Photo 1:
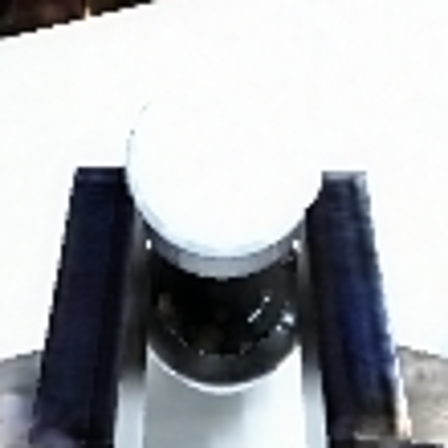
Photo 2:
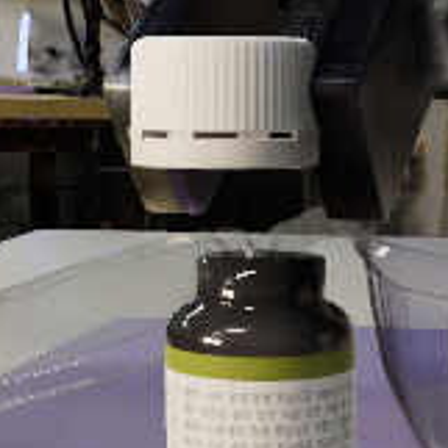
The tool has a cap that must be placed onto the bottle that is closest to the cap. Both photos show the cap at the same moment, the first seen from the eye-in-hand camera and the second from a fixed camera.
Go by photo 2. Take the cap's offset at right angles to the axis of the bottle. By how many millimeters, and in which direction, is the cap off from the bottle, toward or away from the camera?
9.8 mm toward the camera
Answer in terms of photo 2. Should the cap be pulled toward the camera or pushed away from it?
pushed
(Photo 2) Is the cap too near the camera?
Yes
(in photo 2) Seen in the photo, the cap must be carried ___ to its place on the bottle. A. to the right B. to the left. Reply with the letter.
A
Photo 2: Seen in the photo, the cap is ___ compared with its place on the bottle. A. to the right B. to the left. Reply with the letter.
B
